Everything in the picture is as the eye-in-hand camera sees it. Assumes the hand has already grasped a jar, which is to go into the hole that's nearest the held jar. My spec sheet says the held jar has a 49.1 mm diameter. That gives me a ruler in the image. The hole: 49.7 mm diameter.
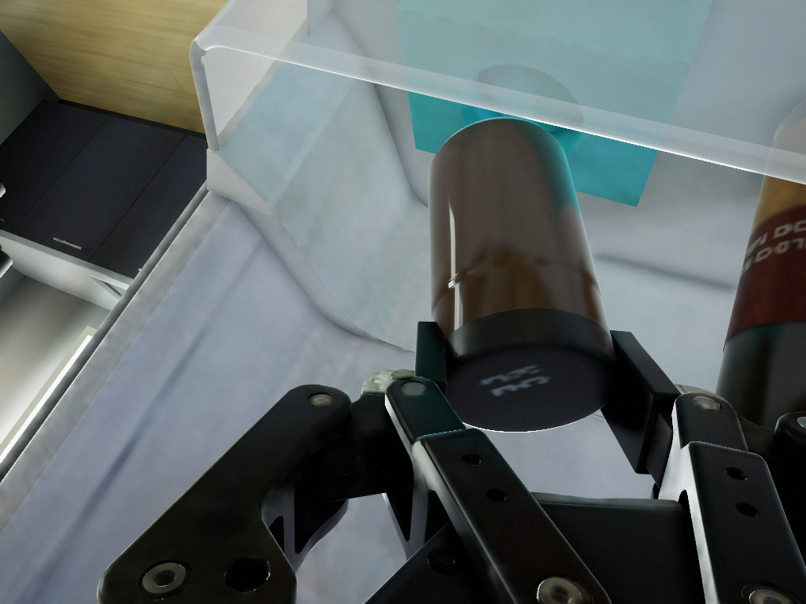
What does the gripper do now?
Tilt the jar's rear end 21° left and 18° away from the camera, pivoting on its leading end. Shift the jar 4.5 mm away from the camera. Then guide it straight in.
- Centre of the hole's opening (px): [519, 118]
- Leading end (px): [495, 170]
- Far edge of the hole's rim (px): [501, 156]
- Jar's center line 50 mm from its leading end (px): [509, 274]
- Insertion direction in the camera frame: [0.41, -0.83, 0.38]
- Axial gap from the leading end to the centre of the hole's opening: 30.6 mm
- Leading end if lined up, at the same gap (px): [491, 176]
